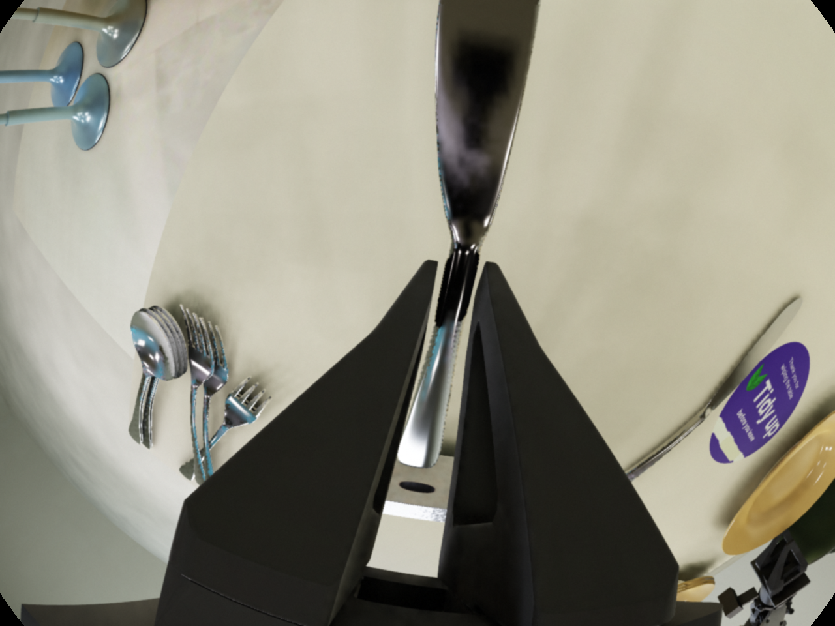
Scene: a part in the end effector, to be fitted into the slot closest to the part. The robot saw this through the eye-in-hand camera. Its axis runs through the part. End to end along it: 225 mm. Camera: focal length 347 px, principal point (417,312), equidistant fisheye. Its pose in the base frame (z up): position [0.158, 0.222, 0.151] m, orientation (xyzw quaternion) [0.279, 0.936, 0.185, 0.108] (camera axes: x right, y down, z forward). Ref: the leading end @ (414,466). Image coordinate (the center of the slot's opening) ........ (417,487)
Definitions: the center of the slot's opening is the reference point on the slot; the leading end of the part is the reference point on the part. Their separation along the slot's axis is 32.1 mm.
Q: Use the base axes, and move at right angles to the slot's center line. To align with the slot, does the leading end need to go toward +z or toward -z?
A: -z
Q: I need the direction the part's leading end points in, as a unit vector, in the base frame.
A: [0.66, 0.72, -0.24]
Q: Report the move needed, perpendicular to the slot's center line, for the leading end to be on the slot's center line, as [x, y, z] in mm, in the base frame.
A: [-3.6, 2.4, -2.5]
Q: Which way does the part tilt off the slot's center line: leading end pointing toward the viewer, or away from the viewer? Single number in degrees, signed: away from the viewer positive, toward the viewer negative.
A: -1
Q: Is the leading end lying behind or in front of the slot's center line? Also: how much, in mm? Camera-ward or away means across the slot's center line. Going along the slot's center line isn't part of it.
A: 3.1 mm in front
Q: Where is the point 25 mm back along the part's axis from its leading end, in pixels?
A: (421,439)
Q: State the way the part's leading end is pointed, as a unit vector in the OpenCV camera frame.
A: [-0.11, 0.78, 0.62]
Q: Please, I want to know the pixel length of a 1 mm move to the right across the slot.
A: 1.8
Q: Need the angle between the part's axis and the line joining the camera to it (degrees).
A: 27
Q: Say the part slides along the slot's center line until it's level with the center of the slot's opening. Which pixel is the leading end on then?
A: (408,490)
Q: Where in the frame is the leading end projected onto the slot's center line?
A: (424,462)
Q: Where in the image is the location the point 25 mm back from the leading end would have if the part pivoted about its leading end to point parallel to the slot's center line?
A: (421,440)
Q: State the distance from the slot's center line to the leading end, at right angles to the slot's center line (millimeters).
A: 5.0
